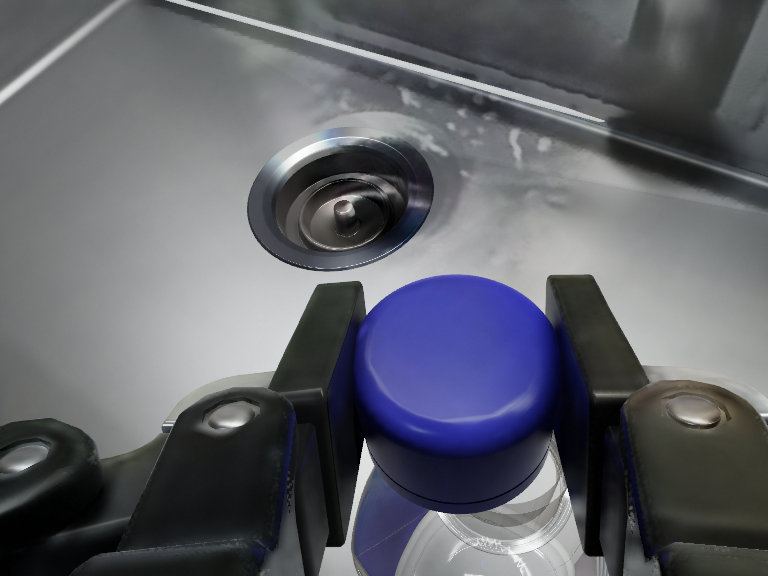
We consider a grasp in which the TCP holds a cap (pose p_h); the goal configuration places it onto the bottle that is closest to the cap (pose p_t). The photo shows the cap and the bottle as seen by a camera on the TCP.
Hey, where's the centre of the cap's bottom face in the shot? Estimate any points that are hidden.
(456, 424)

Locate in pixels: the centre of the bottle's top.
(506, 443)

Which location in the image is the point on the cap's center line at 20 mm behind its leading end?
(453, 354)

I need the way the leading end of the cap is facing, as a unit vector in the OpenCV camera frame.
[0.10, 0.65, 0.75]

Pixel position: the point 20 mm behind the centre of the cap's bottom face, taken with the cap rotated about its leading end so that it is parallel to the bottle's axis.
(453, 371)

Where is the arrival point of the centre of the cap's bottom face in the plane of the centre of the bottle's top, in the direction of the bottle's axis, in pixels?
(458, 456)

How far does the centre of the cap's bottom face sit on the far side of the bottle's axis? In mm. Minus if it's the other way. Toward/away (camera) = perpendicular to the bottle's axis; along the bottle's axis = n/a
-3

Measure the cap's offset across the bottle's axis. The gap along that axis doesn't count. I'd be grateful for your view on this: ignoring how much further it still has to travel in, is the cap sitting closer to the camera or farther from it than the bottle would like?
closer

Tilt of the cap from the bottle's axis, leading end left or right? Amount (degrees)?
right, 0.3°

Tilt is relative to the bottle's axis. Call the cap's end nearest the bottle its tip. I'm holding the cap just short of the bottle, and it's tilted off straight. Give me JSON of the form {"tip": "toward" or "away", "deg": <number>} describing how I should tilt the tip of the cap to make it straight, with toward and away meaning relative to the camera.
{"tip": "away", "deg": 7.5}
